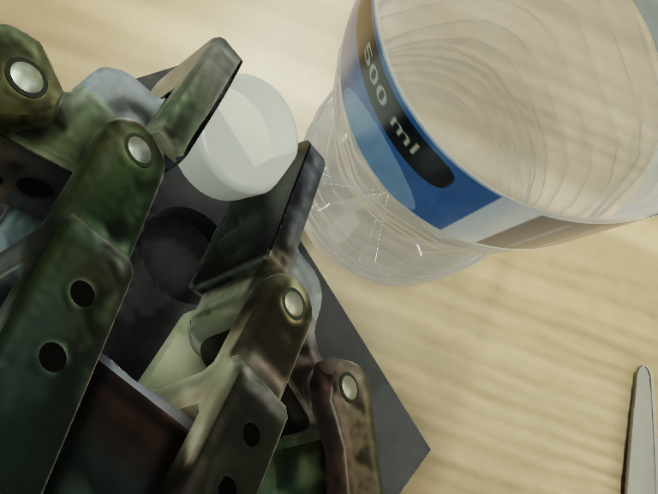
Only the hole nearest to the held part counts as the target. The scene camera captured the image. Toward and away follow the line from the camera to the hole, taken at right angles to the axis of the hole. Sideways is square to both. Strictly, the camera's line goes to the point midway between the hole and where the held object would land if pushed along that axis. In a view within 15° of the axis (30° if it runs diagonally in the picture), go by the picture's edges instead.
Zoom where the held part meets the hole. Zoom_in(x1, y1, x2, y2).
zoom_in(0, 10, 380, 390)
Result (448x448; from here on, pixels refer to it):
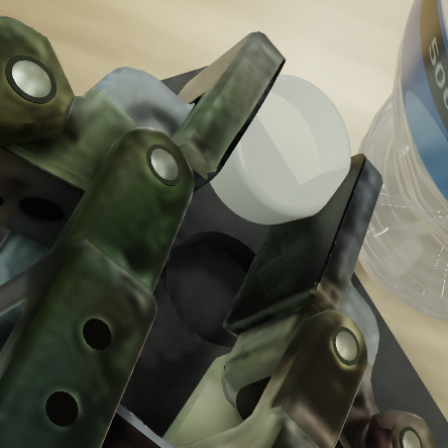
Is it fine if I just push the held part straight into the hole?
No. Swing the held part's rear end 11° toward the top of the picture and 11° further from the camera, pivoting on its leading end. Shift the held part 16 mm toward the bottom of the picture. Then slide it straight in.
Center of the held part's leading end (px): (263, 156)
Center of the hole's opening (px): (222, 287)
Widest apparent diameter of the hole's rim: 123 px
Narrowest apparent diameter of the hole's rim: 99 px
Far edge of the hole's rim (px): (259, 258)
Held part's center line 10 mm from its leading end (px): (293, 145)
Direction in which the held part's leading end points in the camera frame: [-0.65, 0.08, 0.76]
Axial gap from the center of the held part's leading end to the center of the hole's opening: 34 mm
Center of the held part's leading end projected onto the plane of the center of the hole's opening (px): (176, 227)
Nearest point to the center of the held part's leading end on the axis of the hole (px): (315, 227)
